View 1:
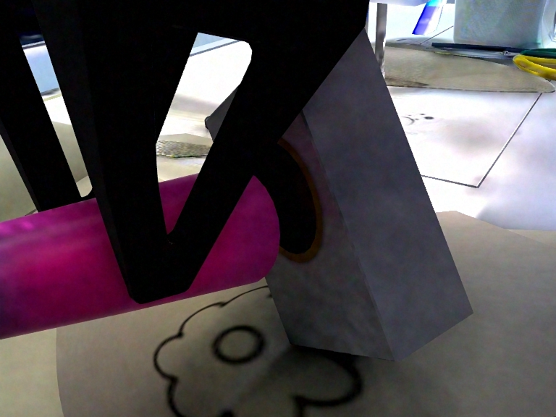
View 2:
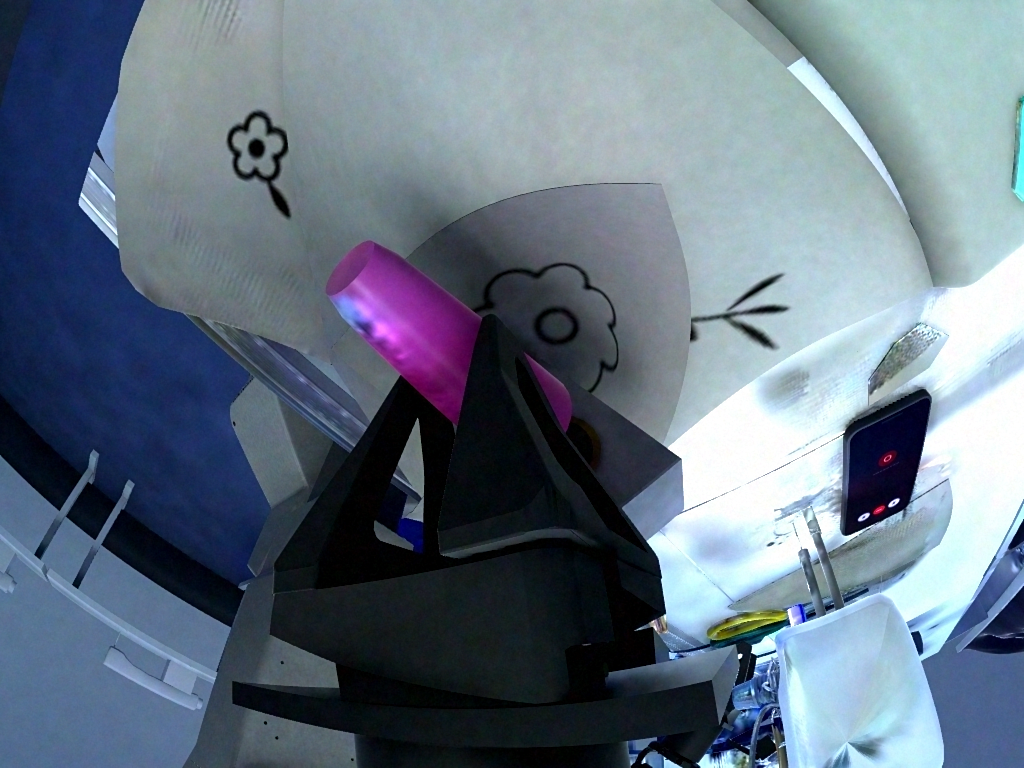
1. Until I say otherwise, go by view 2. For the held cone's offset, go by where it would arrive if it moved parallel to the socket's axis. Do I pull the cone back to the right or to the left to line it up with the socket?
right
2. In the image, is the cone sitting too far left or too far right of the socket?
Left
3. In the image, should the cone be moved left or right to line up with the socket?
Right
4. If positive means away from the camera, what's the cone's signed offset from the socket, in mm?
+3 mm
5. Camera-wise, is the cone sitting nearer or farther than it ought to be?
farther
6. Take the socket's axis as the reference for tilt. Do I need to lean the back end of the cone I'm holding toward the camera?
No.
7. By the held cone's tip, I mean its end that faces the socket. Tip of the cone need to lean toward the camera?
Yes
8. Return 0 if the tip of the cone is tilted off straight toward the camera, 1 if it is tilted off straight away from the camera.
1
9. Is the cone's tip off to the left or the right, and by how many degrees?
The right, 17°
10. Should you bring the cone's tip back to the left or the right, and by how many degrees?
The left, 17°
